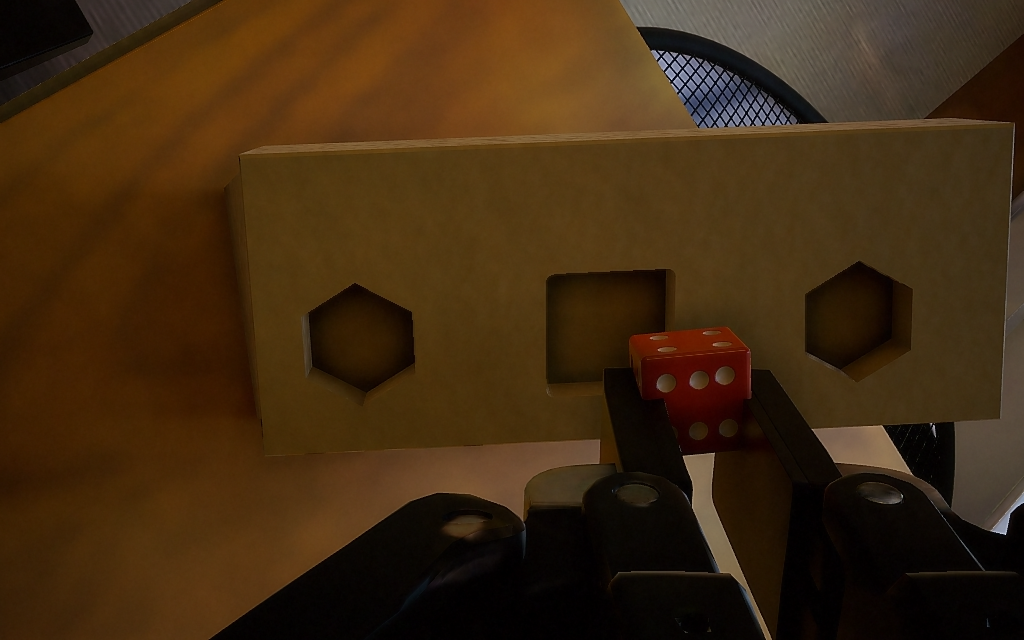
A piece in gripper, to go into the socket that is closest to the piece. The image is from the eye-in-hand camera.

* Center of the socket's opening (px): (610, 333)
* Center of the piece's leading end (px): (679, 377)
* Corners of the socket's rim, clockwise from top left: (543, 274), (675, 268), (676, 391), (547, 397)
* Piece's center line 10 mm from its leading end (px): (694, 395)
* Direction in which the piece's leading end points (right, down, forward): [-0.05, -0.19, 0.98]
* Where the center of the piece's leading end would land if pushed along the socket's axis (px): (660, 351)
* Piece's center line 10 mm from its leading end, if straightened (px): (693, 395)
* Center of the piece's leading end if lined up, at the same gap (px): (625, 358)

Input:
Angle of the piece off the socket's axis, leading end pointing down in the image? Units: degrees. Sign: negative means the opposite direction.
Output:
0.6

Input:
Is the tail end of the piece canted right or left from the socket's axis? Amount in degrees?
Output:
0.3° right

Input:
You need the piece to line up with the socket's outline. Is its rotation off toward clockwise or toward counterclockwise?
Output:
It's off toward counterclockwise.

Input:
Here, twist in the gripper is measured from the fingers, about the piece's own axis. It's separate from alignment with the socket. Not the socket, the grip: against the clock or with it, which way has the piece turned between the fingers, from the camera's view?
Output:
against

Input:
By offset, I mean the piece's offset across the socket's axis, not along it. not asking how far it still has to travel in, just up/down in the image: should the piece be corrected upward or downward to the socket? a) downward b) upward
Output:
b

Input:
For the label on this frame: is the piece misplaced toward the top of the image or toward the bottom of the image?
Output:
Bottom
